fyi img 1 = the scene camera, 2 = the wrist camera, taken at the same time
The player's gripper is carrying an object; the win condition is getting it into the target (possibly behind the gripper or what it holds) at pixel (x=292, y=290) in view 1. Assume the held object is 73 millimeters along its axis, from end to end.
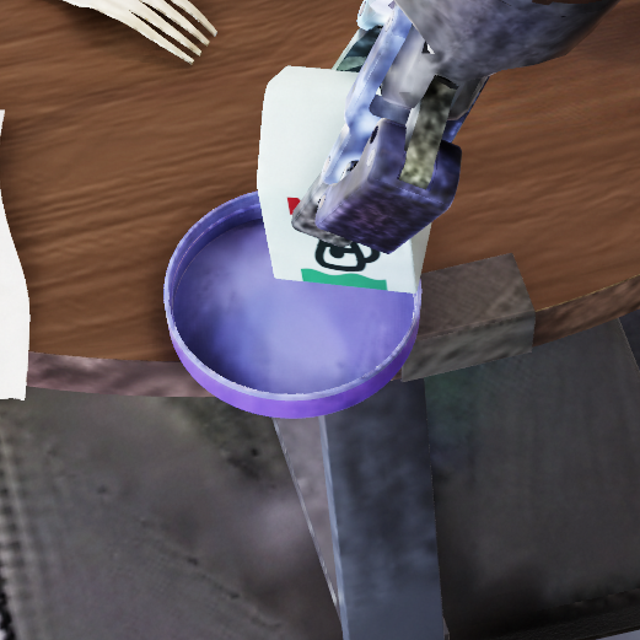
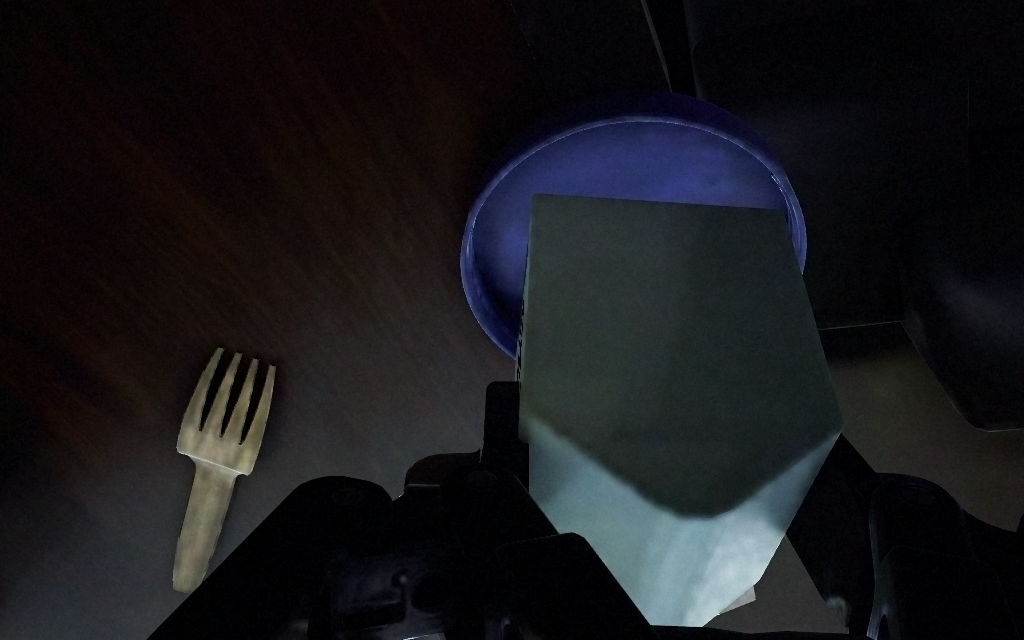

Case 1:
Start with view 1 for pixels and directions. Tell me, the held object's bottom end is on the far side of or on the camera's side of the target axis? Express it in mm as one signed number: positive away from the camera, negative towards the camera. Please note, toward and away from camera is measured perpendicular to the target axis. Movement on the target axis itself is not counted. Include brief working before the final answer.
View 1: leading end at (358, 227), target at (292, 290)
View 2: leading end at (637, 290), target at (630, 270)
Let g be the gap along the axis, d the offset away from view 1's camera, and s the offset to the right in view 1
s ≈ 23.7 mm
In view 1 it looks 21.4 mm out along the axis: 0.57 g + 0.82 d - 0.02 s = 21.4
In view 2 it looks 1.2 mm across the axis (right is positive): -1.0 d + 0.02 s = 1.2
Solving: g = 39.4 mm, d = -0.7 mm
Answer: -0.7

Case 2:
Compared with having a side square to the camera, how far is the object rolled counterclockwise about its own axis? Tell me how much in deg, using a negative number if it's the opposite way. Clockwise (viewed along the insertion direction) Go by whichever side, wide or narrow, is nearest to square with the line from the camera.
-18
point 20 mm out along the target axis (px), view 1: (291, 258)
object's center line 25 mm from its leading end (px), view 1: (352, 185)
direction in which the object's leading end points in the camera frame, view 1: [0.13, 0.53, 0.84]
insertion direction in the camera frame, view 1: [0.03, 0.54, 0.84]
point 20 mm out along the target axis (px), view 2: (634, 317)
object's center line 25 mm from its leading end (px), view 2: (645, 376)
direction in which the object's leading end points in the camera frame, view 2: [0.03, -0.72, 0.70]
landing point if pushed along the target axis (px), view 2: (628, 196)
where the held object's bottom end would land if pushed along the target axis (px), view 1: (357, 291)
